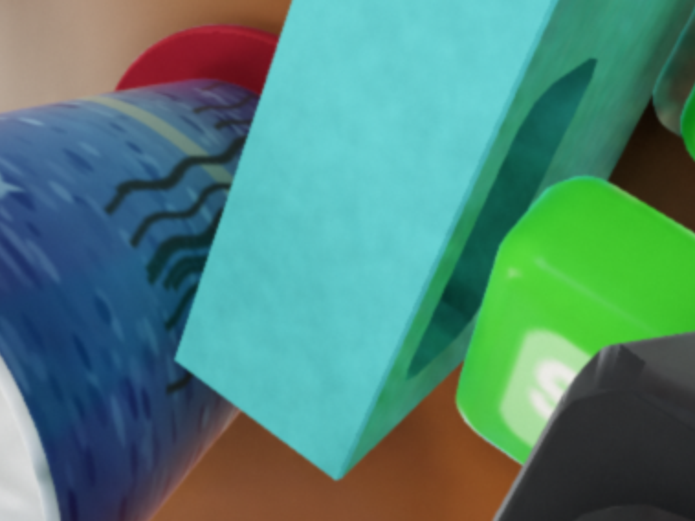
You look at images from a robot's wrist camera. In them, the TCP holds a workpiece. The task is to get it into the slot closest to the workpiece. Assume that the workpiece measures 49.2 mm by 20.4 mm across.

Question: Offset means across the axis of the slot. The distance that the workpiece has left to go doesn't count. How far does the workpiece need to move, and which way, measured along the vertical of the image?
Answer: 8.1 mm toward the top
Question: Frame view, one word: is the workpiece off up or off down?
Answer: down
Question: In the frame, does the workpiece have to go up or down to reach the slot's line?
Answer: It has to go up in the frame.
